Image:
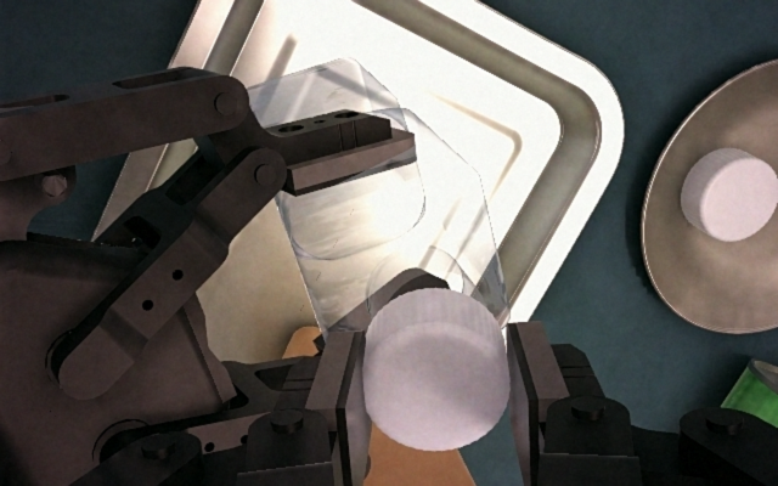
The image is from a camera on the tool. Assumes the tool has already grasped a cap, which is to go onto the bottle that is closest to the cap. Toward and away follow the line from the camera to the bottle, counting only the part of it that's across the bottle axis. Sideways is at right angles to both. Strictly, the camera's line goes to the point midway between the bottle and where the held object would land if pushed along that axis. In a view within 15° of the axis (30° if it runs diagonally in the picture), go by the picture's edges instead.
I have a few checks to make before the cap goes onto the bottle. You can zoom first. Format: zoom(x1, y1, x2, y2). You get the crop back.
zoom(230, 146, 570, 486)
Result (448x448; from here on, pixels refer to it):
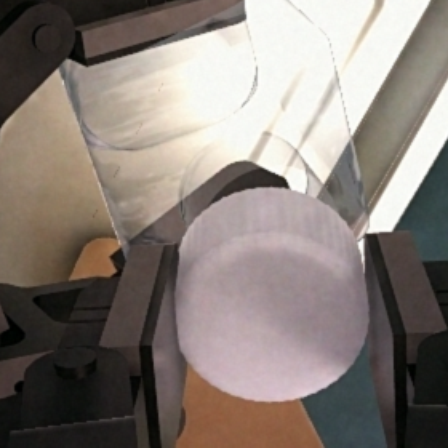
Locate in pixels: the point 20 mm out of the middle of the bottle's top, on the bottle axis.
[275, 244]
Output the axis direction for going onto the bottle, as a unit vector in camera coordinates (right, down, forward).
[-0.24, -0.38, 0.90]
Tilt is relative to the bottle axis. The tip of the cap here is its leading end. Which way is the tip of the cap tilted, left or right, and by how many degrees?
Right, 14 degrees
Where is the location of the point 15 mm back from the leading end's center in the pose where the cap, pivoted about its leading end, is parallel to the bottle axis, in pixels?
[297, 320]
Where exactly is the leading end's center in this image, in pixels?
[269, 269]
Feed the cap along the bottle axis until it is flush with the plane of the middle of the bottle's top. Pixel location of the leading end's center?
[226, 196]
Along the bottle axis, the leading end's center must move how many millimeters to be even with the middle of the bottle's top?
27.0 mm
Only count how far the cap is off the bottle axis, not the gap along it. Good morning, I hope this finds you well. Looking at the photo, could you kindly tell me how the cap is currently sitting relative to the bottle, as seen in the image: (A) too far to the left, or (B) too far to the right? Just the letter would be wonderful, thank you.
A
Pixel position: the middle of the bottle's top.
[243, 192]
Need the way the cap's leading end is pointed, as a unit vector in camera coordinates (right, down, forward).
[0.04, -0.39, 0.92]
